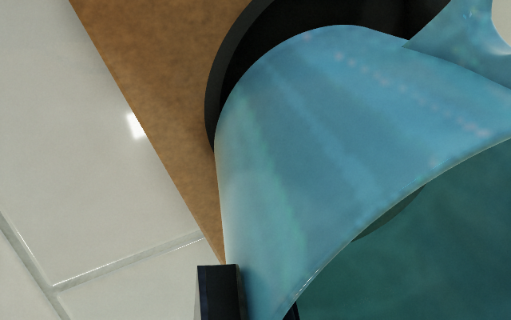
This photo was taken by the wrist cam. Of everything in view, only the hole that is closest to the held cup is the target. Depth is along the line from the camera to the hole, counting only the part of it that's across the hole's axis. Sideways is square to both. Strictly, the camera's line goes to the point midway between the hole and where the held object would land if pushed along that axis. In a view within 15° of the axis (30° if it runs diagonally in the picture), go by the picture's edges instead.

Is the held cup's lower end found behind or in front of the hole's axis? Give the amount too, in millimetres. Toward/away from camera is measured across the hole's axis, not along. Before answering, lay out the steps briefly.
Leading end at [314, 123], hole at [340, 89]
Gap along the axis ≈ 3.2 mm
Pushed straight in, it lands at [309, 117]
Its miss has a component of 1.1 px away from the viewer
Scale that way ≈ 2.55 px/mm
Offset = 1.1 / 2.55 = 0.4 mm
So: behind, 0.4 mm
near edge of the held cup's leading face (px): [253, 59]
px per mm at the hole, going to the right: 3.6
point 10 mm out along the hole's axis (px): [357, 106]
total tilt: 1°
